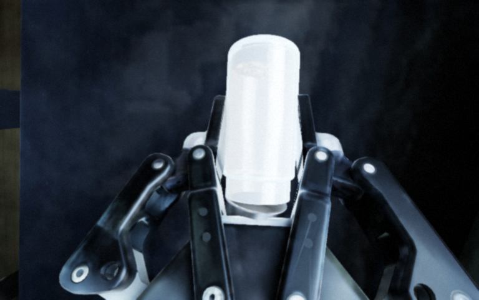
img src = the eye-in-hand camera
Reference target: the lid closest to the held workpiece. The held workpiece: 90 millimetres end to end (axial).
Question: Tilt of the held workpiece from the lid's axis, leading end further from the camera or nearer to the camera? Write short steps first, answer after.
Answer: If it were straight, the held workpiece would be seen about 69° from end-on
It's seen about 78° from end-on
Its rear end leans 78 - 69 = 9° further from the camera, so its leading end points nearer to the camera
So: Nearer
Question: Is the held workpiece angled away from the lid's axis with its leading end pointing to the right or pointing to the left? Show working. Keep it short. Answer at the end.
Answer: Leading end at (257, 197)
50 mm back along its center line: (260, 114)
If it were straight, that would be at (271, 114)
The difference has a component of 11.1 px to the left
At about 1.72 px/mm, that's 11.1 / 1.72 = 6.5 mm
Its rear end leans asin(6.5 / 50) = 7° that way, so its leading end points to the right
So: Right
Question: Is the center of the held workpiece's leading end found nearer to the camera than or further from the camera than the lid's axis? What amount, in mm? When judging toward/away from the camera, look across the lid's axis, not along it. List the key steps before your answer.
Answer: Leading end at (257, 197), lid at (255, 199)
Gap along the axis ≈ 10.2 mm
Pushed straight in, it lands at (254, 213)
Its miss has a component of 13.8 px nearer to the camera
Scale that way ≈ 0.61 px/mm
Offset = 13.8 / 0.61 = 22.6 mm
So: Nearer, 22.6 mm
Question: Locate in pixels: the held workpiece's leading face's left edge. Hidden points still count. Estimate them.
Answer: (225, 195)
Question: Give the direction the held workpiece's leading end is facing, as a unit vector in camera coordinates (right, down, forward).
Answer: [-0.04, 1.00, 0.01]
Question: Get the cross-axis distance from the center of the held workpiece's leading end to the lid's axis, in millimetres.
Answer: 22.6 mm
